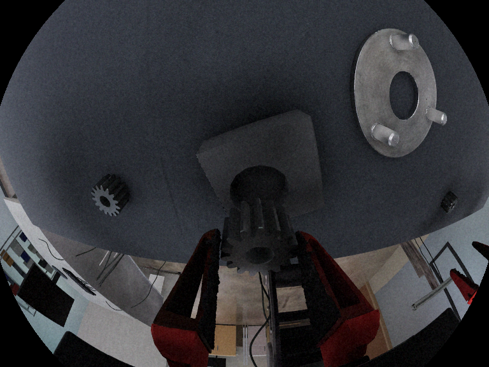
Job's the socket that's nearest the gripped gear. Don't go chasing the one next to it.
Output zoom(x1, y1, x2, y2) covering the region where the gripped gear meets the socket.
zoom(190, 110, 340, 260)
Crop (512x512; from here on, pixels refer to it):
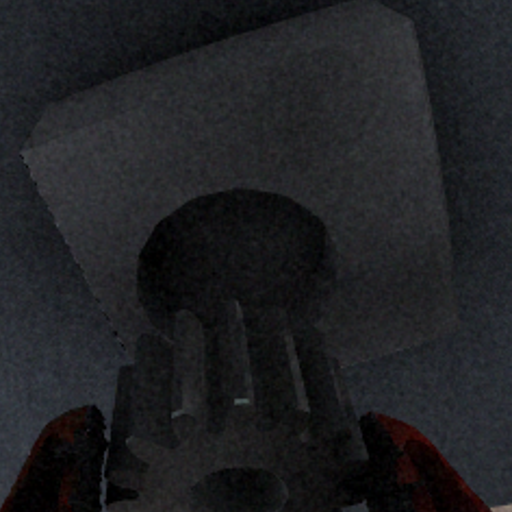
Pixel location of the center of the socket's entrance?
(238, 281)
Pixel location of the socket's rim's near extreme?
(228, 188)
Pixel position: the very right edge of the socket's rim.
(339, 269)
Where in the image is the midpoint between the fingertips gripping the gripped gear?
(233, 444)
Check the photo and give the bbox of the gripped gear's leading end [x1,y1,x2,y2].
[117, 298, 339, 467]
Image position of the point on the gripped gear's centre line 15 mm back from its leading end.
(234, 452)
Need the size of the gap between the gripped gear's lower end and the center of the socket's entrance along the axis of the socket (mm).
30.5 mm
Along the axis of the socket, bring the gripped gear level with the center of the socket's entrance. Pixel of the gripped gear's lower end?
(220, 297)
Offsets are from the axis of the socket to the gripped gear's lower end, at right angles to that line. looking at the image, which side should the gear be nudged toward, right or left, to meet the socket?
right
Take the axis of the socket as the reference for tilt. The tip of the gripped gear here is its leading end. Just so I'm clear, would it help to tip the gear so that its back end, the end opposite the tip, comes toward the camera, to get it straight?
No
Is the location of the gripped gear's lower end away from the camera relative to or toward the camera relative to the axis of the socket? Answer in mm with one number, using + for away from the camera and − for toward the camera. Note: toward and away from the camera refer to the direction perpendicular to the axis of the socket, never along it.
3.8
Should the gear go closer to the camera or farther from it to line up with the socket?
Closer
